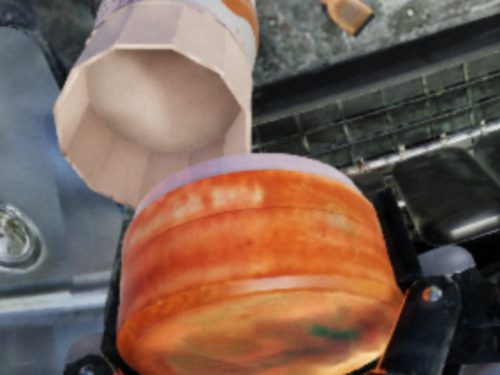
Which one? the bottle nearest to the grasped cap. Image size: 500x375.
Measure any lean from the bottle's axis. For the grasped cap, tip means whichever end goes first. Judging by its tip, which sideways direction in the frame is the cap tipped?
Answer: Left
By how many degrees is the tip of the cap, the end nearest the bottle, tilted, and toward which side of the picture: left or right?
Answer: 7° to the left
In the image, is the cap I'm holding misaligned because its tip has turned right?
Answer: No
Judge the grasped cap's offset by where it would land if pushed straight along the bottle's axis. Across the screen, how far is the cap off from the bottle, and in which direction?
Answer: 33 mm to the right
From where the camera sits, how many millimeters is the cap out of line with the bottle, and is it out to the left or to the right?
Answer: 33 mm, to the right
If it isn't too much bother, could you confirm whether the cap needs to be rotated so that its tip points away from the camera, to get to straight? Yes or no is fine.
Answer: Yes
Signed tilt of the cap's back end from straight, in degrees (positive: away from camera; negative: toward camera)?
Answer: +13°
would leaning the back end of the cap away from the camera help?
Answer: no
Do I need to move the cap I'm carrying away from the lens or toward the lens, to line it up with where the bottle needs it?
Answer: I need to move it toward the lens.
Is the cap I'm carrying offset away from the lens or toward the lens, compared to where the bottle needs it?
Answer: It's offset away from the lens.
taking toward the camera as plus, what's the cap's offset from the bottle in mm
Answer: -9 mm
